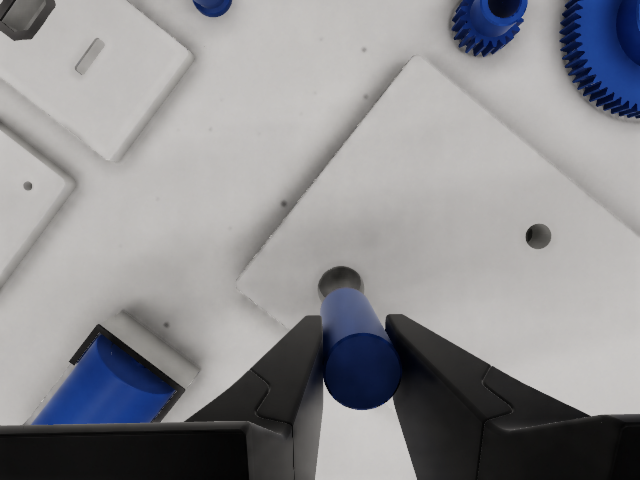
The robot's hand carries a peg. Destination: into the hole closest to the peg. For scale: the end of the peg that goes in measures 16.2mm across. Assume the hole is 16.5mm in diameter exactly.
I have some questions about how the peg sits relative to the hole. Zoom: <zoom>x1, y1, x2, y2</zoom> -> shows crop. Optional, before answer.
<zoom>240, 230, 430, 420</zoom>
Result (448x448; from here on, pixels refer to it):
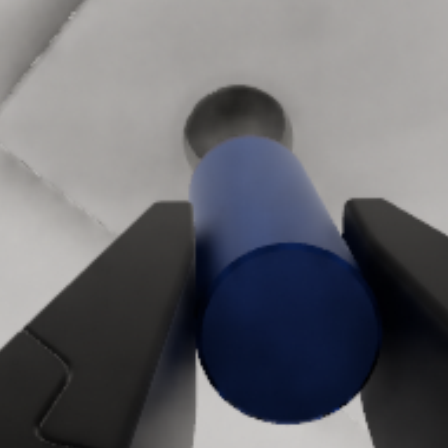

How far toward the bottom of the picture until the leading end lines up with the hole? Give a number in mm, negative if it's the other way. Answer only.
-3

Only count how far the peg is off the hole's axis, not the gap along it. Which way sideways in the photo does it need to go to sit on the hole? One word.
left

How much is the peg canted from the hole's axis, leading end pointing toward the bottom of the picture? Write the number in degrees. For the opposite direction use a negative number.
1

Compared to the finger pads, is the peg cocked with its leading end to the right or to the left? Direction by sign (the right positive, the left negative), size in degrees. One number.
0
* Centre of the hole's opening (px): (238, 139)
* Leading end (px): (249, 194)
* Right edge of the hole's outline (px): (293, 139)
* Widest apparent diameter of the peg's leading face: 121 px
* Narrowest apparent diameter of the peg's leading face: 118 px
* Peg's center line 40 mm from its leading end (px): (278, 294)

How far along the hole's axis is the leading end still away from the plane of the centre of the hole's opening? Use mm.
Hard to tell when looking along the axis: roughly 13 to 30 mm. A look from the side would help.
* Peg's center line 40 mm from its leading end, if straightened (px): (270, 298)
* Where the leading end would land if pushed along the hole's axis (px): (242, 159)
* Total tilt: 1°
